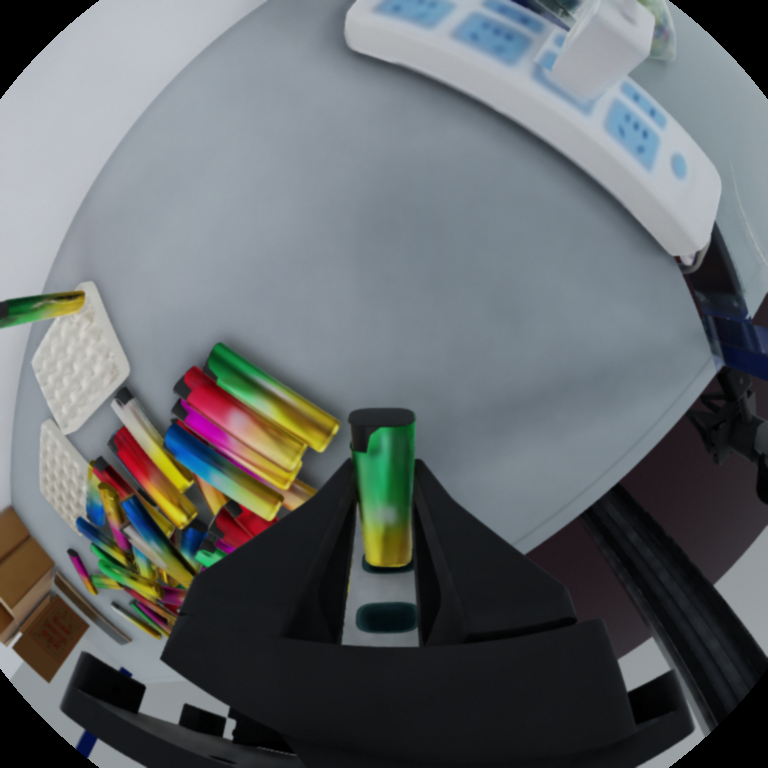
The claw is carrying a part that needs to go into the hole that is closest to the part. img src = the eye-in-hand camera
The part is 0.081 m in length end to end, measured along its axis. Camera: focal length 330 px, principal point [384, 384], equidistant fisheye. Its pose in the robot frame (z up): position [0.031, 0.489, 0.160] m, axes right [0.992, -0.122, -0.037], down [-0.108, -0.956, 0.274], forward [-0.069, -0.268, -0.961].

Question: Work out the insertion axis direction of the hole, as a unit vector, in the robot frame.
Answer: [0.00, -0.98, -0.20]
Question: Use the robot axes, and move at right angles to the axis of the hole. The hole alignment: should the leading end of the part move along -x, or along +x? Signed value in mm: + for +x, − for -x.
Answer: -0.2
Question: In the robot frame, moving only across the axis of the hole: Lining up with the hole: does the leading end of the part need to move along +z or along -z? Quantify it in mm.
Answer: 4.1 mm -z
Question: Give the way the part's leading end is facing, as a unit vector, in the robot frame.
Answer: [-0.09, -0.97, -0.21]
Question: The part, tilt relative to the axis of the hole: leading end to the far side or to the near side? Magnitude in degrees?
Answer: 2 degrees to the far side
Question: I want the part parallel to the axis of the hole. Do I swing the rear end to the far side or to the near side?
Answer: far side
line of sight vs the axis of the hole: 32 degrees
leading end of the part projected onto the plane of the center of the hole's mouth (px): [390, 567]
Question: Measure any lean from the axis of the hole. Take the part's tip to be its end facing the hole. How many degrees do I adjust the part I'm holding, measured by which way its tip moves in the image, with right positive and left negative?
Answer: 5°
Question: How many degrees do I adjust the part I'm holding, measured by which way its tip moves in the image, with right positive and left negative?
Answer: 5°
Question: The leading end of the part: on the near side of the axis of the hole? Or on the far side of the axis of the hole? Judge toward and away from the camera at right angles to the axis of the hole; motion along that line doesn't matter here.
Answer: near side
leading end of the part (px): [388, 558]
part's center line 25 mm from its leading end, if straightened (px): [381, 527]
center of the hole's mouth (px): [390, 560]
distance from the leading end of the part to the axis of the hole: 4.2 mm
